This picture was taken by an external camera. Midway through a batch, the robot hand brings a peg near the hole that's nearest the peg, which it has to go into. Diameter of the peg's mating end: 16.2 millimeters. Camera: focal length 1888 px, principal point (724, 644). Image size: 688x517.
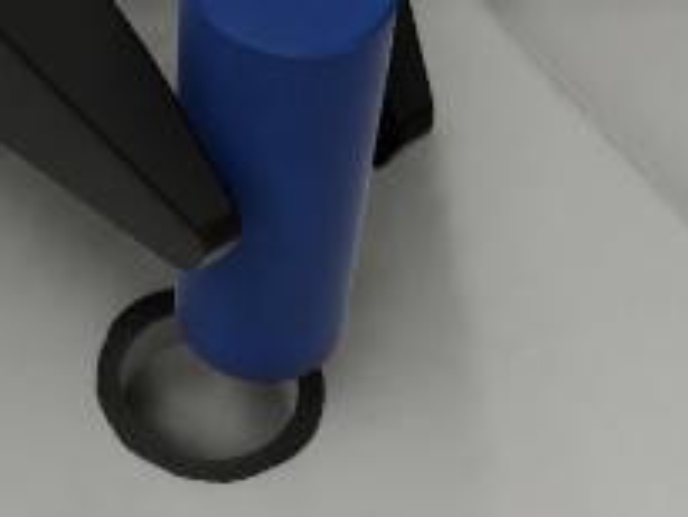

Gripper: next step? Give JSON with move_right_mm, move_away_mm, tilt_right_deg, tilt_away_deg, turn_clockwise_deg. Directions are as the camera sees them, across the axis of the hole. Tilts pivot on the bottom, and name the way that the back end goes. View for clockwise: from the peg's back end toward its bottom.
{"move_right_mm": -3.8, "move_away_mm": -4.9, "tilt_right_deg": 2, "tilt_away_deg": -2, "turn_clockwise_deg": 0}
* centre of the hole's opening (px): (210, 381)
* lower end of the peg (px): (260, 312)
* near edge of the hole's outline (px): (198, 459)
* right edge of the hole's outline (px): (298, 396)
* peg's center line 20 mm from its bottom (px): (271, 193)
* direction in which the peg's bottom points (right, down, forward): [-0.27, 0.37, 0.89]
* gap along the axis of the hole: 7 mm
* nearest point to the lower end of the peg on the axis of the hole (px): (214, 349)
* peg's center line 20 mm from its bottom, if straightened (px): (279, 200)
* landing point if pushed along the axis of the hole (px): (255, 345)
